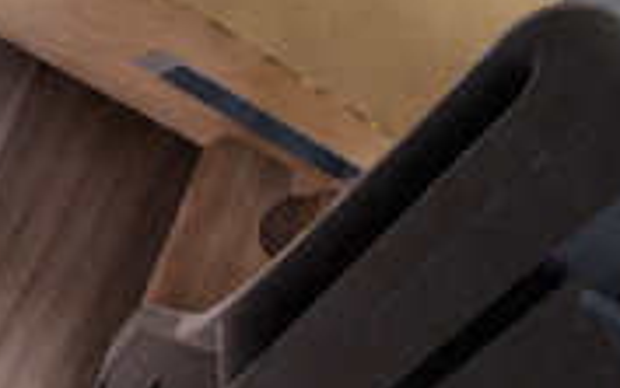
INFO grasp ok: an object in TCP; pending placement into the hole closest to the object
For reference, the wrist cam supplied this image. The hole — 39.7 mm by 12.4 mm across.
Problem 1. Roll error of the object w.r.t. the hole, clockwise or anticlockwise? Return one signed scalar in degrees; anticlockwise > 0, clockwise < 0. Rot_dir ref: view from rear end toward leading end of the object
8
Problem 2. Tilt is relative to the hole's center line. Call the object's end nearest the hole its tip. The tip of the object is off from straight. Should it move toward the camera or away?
toward
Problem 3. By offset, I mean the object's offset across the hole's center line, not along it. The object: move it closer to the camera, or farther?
Closer
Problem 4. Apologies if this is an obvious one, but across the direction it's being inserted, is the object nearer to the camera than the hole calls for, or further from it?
further
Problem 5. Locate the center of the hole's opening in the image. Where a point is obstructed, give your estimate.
[266, 127]
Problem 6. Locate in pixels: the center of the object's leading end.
[301, 181]
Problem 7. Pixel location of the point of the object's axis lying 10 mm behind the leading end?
[282, 227]
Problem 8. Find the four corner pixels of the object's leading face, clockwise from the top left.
[205, 142], [222, 131], [395, 219], [368, 223]
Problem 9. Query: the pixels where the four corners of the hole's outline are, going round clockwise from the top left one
[156, 75], [182, 64], [371, 175], [335, 178]
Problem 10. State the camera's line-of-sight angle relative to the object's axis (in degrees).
75
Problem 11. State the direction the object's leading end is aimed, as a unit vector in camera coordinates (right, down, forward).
[0.36, -0.93, 0.07]
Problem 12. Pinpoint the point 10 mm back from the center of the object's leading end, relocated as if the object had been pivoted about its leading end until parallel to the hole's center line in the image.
[282, 227]
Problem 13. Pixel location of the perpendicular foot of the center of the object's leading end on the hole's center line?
[262, 137]
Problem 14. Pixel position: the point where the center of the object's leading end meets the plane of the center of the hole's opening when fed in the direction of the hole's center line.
[305, 171]
